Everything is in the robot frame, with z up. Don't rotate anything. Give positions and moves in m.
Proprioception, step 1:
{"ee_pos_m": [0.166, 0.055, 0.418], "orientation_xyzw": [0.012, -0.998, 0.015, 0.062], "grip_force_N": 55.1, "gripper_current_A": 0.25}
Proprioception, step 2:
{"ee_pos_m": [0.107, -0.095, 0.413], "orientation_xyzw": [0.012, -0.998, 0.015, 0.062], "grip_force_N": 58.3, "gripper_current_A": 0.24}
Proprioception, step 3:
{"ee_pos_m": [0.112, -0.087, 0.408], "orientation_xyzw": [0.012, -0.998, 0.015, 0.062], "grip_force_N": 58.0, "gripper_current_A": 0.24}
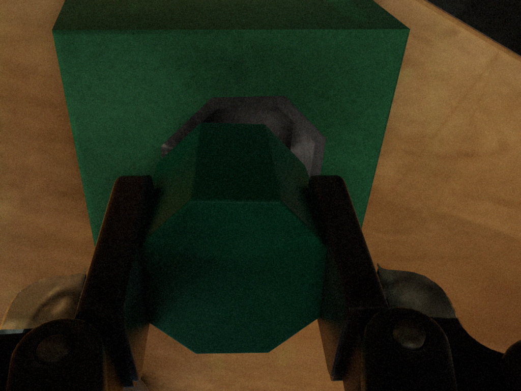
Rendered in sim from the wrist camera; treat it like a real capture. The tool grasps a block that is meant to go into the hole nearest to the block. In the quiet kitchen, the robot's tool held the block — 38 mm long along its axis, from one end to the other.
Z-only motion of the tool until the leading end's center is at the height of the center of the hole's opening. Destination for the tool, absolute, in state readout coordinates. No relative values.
[0.112, -0.087, 0.397]
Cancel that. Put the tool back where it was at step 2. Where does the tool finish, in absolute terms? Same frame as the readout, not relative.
[0.107, -0.095, 0.413]
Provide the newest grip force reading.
58.0 N
